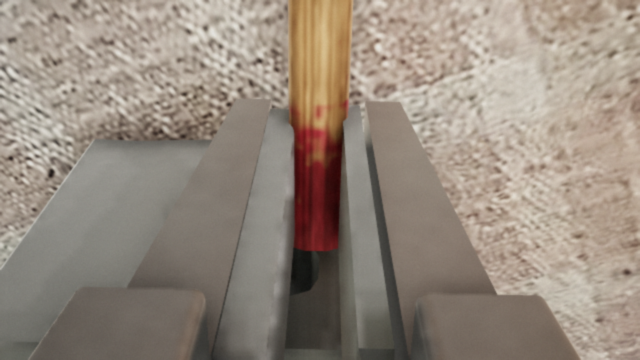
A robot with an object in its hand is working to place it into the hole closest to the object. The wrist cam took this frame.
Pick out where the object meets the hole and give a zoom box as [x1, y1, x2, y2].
[110, 10, 460, 360]
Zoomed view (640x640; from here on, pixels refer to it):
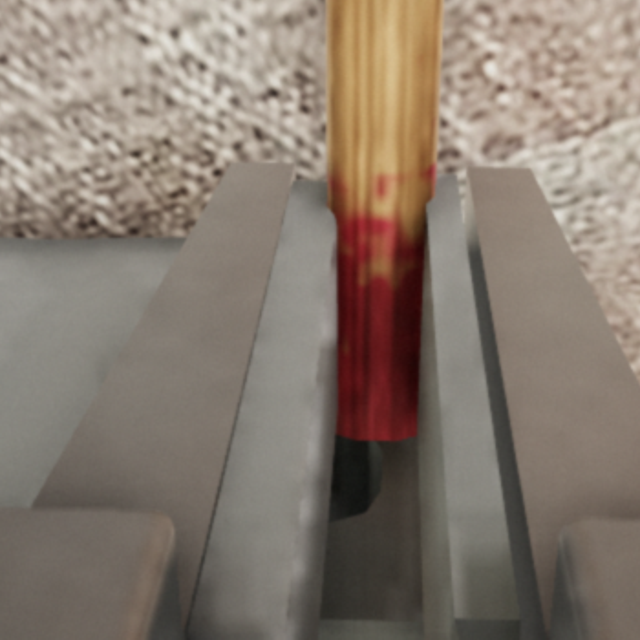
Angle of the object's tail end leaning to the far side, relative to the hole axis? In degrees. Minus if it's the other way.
-1
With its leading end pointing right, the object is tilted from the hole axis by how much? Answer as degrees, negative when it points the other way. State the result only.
-1
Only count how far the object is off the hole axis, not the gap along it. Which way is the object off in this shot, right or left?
It's off to the right.
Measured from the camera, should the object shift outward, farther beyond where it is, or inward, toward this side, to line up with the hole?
Outward
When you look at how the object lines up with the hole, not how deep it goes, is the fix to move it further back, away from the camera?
Yes
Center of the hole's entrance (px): (303, 469)
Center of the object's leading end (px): (376, 421)
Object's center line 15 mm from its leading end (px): (380, 227)
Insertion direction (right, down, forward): [-0.01, 0.85, 0.52]
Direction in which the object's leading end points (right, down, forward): [-0.02, 0.84, 0.54]
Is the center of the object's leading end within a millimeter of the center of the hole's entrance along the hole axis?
No
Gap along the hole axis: 5.7 mm
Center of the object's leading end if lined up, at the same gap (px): (301, 404)
